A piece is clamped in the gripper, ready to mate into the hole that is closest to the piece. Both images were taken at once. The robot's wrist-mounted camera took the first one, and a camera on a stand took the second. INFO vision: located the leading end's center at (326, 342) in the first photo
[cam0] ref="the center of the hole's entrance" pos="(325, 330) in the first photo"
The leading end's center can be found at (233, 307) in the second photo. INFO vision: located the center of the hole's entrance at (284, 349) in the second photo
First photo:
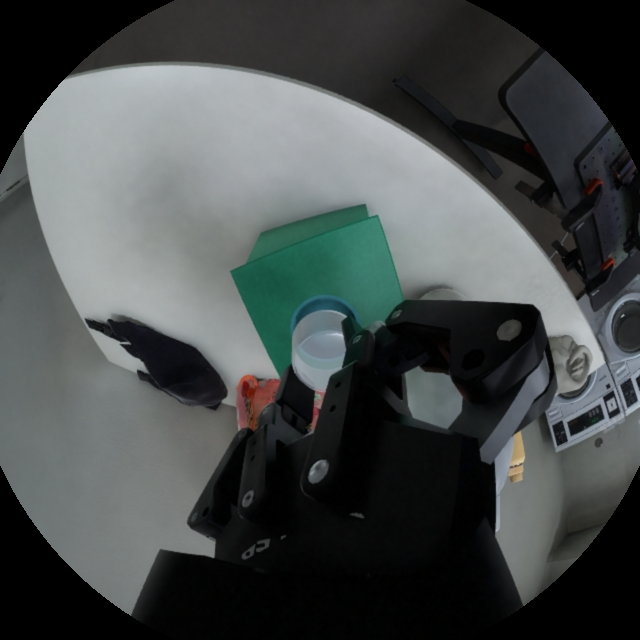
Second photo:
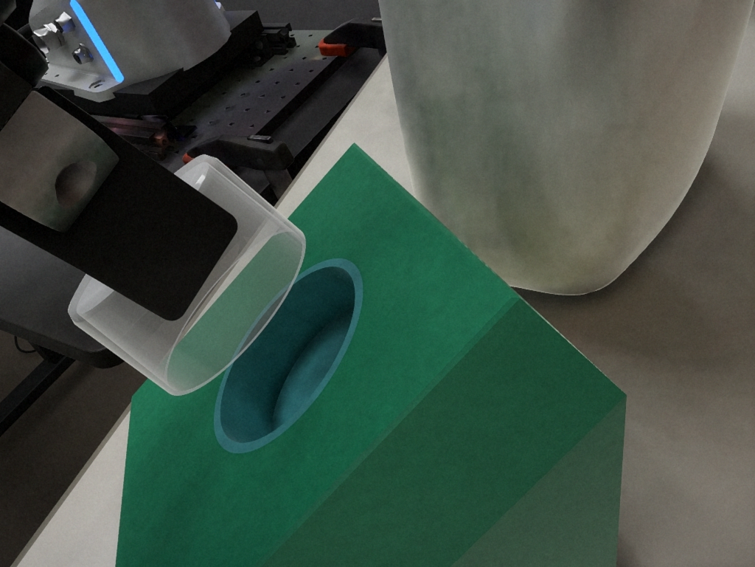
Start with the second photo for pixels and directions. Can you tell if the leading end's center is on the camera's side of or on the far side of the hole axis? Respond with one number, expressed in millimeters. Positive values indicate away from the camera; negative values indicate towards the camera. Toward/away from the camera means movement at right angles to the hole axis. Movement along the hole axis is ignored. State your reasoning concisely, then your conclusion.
The second photo: leading end at (233, 307), hole at (284, 349)
The first photo: leading end at (326, 342), hole at (325, 330)
Let g be the gap along the axis, d the offset away from the second photo's camera, and s the offset downward in the second photo
s ≈ -1.7 mm
In the second photo it looks 14.6 mm out along the axis: 0.9 g + 0.43 d = 14.6
In the first photo it looks 8.0 mm out along the axis: 0.37 g - 0.59 d - 0.71 s = 8.0
Solving: g = 16.7 mm, d = -1.0 mm
Answer: -1.0

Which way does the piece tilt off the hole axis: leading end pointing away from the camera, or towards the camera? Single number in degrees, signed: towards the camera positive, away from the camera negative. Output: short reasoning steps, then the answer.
If it were straight, the piece would be seen about 70° from end-on
It's seen about 72° from end-on
Its back end leans 72 - 70 = 2° away from the camera, so its leading end points towards the camera
Answer: 2

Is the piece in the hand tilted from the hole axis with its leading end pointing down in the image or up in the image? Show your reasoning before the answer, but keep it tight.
Leading end at (233, 307)
10 mm back along its center line: (198, 280)
If it were straight, that would be at (196, 283)
The difference has a component of 3.6 px up in the image
At about 4.66 px/mm, that's 3.6 / 4.66 = 0.8 mm
Its back end leans asin(0.8 / 10) = 5° that way, so its leading end points down in the image
Answer: down

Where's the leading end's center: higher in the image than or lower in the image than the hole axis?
higher
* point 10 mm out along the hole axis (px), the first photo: (325, 335)
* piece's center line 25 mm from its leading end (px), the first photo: (328, 362)
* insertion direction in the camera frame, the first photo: [0.03, -0.33, 0.94]
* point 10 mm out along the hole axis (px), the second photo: (251, 328)
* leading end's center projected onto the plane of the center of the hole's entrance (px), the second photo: (289, 344)
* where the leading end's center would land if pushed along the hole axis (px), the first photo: (326, 332)

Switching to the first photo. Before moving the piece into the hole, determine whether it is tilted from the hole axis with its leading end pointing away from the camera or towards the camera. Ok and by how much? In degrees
towards, 3 degrees

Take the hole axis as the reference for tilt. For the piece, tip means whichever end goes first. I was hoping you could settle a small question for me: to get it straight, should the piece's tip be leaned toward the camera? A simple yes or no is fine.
No
